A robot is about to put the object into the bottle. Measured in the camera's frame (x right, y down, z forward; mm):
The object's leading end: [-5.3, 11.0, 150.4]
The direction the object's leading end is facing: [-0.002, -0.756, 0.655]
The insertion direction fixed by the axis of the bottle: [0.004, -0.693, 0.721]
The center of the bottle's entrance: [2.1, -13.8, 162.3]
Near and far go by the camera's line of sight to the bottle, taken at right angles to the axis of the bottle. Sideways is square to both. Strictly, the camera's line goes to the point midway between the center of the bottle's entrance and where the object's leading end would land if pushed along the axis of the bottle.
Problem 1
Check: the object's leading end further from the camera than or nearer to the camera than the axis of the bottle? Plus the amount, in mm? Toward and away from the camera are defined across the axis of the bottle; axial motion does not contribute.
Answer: 10 mm further
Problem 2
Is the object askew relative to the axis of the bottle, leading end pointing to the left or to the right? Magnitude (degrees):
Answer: 0 degrees
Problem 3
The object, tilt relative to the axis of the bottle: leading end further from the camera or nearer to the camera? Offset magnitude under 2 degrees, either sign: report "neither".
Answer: nearer
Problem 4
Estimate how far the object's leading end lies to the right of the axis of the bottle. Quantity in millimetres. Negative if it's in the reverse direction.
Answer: -7
